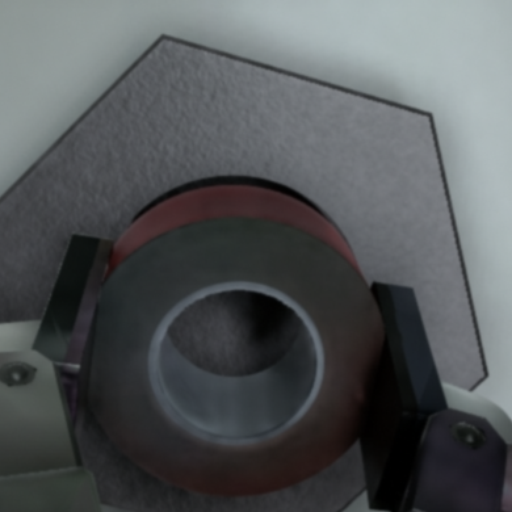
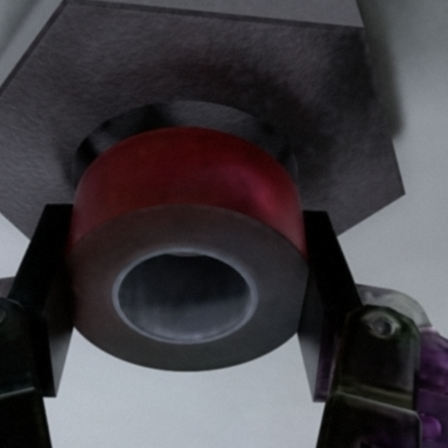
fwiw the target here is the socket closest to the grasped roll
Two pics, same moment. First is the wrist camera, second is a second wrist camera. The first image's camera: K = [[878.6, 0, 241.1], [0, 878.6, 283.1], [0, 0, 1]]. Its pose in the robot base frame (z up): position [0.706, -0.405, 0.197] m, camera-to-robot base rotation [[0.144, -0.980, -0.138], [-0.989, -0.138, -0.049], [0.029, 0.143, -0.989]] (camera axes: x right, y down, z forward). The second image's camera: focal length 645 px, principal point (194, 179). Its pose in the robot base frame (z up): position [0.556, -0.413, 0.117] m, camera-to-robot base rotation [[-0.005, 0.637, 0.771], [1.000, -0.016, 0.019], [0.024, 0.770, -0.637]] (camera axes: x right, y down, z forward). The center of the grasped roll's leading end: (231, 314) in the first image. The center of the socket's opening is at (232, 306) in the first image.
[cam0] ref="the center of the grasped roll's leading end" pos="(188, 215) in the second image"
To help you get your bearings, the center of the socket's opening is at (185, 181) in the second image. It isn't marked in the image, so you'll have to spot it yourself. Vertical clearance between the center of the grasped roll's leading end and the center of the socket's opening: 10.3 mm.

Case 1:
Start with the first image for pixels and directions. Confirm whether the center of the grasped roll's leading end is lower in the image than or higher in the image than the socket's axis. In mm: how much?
Higher, 0.2 mm
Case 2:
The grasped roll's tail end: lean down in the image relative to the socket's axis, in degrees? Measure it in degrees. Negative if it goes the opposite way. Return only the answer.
11
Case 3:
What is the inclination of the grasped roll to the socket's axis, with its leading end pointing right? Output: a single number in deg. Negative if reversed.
0
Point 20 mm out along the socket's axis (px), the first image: (234, 324)
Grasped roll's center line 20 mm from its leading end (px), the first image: (234, 355)
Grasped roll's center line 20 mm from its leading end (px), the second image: (186, 281)
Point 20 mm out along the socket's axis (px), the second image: (187, 250)
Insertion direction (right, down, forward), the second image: [-0.02, -0.77, 0.64]
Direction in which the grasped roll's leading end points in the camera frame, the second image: [0.01, -0.64, 0.77]
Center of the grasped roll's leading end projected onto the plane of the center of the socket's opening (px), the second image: (187, 181)
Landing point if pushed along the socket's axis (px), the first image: (230, 305)
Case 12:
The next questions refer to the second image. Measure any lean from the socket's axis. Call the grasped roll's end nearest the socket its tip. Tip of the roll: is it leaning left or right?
Right.
